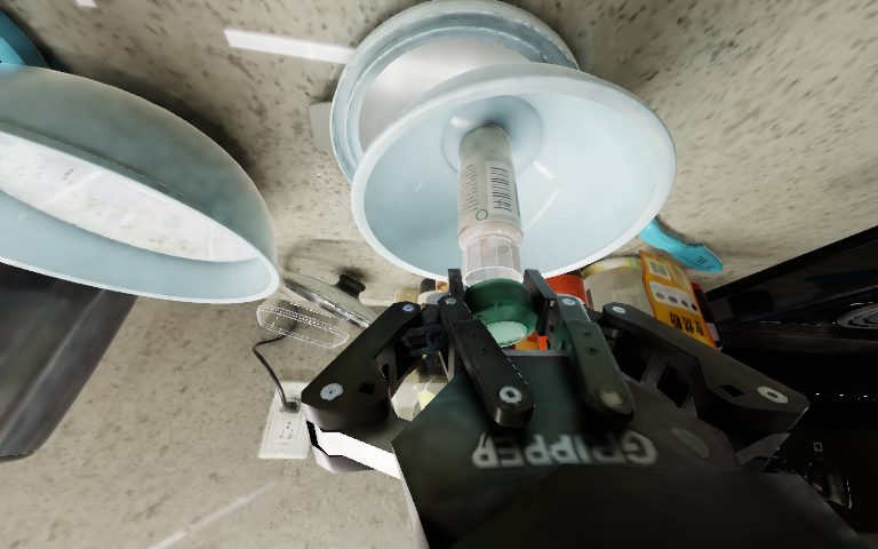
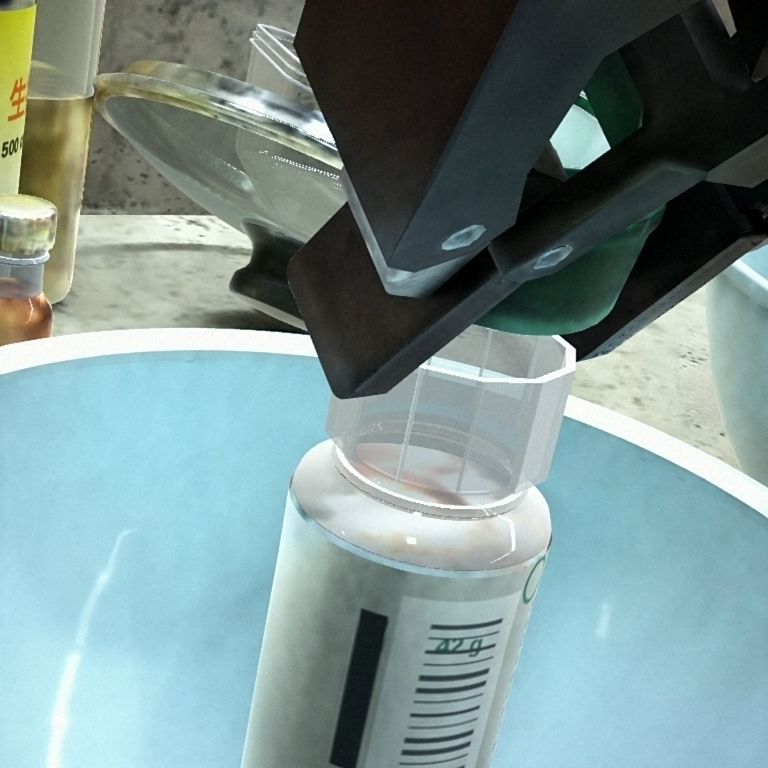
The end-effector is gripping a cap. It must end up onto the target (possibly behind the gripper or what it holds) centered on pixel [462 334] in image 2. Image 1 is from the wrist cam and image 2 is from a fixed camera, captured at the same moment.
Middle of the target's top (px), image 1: [491, 279]
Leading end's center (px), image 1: [492, 299]
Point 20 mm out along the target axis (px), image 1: [493, 312]
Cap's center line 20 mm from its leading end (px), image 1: [500, 330]
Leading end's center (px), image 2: [482, 253]
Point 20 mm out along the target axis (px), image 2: [491, 202]
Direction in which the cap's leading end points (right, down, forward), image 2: [-0.28, 0.76, 0.59]
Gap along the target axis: 12.5 mm
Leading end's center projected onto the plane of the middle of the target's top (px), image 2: [463, 334]
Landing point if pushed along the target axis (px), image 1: [491, 279]
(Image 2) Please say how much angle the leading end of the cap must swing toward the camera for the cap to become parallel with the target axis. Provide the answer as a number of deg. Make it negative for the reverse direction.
14.3
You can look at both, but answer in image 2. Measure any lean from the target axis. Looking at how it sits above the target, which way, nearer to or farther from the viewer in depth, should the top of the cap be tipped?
Away from the viewer
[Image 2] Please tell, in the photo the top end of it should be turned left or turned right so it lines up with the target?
left
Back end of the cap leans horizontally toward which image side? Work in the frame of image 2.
Right
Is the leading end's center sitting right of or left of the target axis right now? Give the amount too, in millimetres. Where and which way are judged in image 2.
Right, 0.3 mm
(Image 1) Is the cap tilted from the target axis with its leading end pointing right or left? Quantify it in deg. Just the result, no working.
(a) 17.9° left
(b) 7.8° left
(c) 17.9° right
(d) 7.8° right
b
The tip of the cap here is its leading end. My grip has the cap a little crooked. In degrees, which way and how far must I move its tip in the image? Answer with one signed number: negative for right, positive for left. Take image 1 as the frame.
-7.8°
